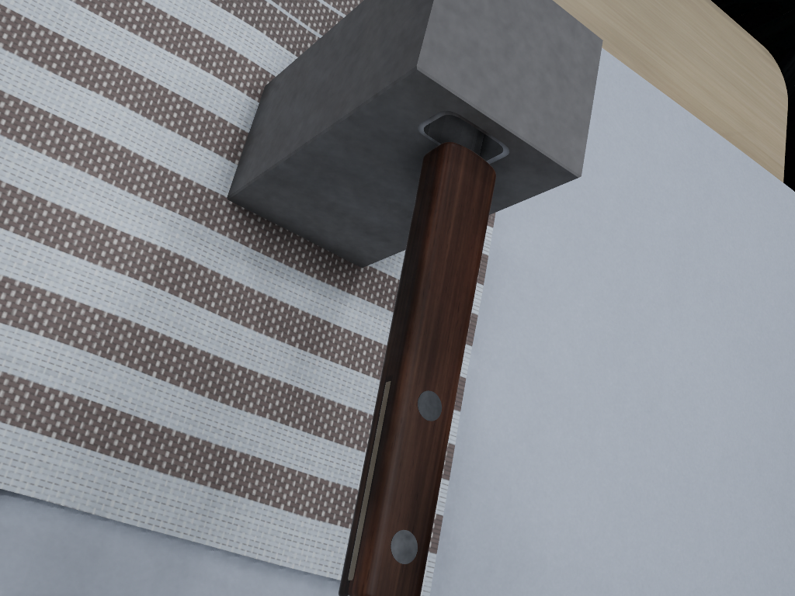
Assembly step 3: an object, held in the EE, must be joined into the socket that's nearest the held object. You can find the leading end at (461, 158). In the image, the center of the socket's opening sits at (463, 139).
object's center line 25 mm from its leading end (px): (443, 252)
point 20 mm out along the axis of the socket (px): (446, 216)
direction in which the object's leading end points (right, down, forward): [0.19, -0.88, 0.45]
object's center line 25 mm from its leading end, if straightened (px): (439, 255)
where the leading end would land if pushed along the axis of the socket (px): (464, 146)
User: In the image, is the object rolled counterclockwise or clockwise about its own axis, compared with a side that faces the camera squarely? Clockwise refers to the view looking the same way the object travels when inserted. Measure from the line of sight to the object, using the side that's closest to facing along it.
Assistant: clockwise
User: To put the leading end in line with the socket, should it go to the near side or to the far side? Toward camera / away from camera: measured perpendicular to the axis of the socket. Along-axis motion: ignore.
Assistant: near side
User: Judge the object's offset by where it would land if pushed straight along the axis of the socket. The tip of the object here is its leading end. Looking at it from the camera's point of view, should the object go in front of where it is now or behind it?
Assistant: front
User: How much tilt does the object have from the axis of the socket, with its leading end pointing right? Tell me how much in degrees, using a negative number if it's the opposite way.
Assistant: -2
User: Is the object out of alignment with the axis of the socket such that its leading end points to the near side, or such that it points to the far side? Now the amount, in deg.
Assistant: 4 degrees to the far side
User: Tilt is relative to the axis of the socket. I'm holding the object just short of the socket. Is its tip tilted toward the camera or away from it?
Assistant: Away from the camera.
